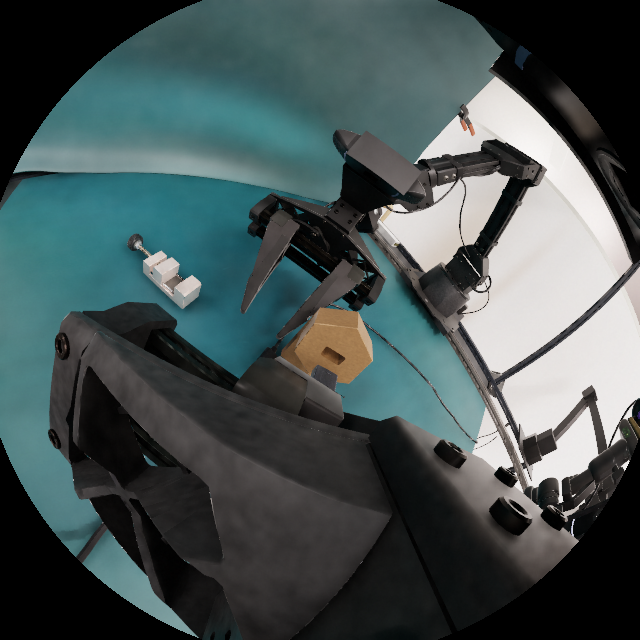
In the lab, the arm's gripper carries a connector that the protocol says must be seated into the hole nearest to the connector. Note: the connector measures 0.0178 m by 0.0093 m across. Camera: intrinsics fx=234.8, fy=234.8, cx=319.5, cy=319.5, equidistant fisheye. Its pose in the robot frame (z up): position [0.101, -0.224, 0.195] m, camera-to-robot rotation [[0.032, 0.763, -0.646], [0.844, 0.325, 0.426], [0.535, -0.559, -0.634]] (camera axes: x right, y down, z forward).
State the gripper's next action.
Swing the connector's rear end 6° towards the camera, pivoting on its leading end. Shift the connector 3.3 mm right. Then push it straight in.

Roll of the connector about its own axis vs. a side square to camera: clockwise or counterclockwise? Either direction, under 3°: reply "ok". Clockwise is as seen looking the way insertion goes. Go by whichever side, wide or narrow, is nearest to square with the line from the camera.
clockwise

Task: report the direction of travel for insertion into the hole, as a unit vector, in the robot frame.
[-0.91, 0.36, -0.22]

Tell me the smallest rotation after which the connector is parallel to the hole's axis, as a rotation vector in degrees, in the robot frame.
[-2, -6, -1]

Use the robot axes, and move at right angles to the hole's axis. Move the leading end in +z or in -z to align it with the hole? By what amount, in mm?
+z, 1.3 mm

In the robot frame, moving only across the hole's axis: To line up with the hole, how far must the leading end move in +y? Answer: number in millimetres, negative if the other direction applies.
2.9
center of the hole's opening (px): (332, 356)
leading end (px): (325, 372)
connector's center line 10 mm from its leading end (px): (322, 383)
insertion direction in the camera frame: [0.16, -0.46, 0.88]
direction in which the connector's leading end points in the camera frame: [0.20, -0.54, 0.81]
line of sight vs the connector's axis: 47°
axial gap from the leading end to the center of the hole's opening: 21.5 mm
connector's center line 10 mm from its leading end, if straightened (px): (323, 382)
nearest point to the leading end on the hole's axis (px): (329, 373)
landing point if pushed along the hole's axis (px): (328, 355)
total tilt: 7°
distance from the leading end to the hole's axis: 3.3 mm
